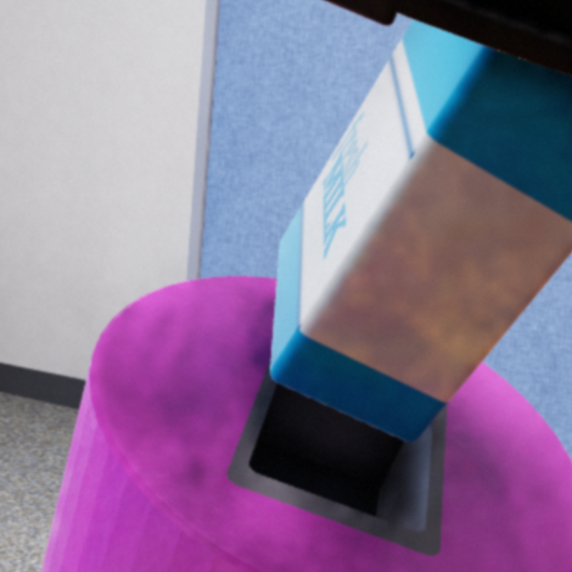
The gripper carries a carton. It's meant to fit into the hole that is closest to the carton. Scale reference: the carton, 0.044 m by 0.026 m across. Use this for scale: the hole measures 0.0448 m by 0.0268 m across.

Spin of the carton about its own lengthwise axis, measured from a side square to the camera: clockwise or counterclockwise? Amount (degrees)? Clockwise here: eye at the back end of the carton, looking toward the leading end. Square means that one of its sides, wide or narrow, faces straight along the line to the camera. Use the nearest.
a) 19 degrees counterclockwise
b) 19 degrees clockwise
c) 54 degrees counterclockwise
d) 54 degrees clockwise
a

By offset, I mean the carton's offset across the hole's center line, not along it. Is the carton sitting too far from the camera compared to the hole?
Yes

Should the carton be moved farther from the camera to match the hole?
No

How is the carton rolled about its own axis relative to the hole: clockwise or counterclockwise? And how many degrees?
Counterclockwise, 9 degrees

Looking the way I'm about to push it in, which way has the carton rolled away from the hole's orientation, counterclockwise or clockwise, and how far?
Counterclockwise, 9°.

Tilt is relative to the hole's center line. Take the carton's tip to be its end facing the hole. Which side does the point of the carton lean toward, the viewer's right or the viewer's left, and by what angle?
The viewer's left, 11°
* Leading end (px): [339, 337]
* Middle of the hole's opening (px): [354, 415]
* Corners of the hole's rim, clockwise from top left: [298, 322], [436, 374], [425, 535], [246, 469]
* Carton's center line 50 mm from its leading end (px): [520, 77]
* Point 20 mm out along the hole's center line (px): [401, 312]
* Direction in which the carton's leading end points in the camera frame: [-0.50, 0.69, 0.52]
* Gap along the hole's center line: 5.0 mm
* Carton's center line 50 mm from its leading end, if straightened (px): [461, 46]
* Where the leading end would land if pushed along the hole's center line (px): [329, 361]
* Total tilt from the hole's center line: 11 degrees
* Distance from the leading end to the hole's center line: 14.6 mm
